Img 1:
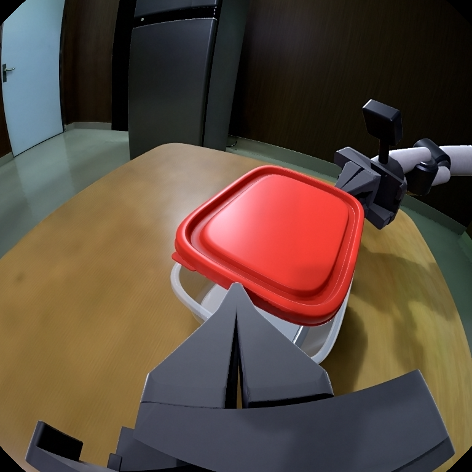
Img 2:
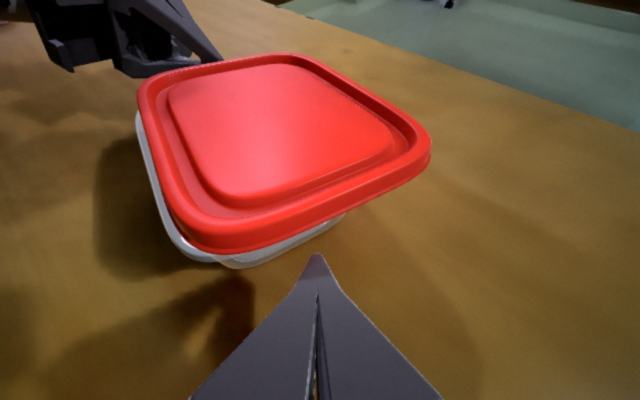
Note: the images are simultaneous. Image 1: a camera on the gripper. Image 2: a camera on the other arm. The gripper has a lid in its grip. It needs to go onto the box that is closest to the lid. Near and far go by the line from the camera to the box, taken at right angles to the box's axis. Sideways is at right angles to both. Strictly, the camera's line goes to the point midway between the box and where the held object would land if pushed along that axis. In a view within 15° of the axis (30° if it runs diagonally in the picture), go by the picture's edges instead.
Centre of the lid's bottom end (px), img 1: (286, 222)
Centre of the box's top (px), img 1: (283, 256)
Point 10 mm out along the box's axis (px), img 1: (287, 247)
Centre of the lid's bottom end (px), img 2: (269, 119)
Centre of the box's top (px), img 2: (246, 133)
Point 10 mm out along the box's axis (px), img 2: (242, 120)
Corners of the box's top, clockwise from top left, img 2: (125, 102), (278, 63), (398, 173), (177, 281)
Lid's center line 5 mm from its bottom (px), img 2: (268, 111)
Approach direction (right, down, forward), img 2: [-0.02, 0.62, 0.79]
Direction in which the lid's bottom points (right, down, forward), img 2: [-0.02, 0.69, 0.72]
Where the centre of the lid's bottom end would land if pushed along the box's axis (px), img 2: (272, 143)
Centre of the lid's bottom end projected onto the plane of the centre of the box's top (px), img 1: (280, 239)

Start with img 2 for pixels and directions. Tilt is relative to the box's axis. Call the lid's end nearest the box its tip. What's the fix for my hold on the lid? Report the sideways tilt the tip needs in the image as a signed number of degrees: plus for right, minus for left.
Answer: 1.6°

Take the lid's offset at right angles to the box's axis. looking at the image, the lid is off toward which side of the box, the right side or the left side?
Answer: the right side

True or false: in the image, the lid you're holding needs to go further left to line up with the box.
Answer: True

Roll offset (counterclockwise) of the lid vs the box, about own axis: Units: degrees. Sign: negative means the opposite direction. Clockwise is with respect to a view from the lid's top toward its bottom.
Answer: -0.2

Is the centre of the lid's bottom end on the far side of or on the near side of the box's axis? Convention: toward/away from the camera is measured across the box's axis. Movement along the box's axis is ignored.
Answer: Near side

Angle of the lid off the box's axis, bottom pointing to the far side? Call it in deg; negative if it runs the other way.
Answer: -5.5

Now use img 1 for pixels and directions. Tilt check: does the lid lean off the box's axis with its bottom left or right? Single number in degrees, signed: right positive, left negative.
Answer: 3.7
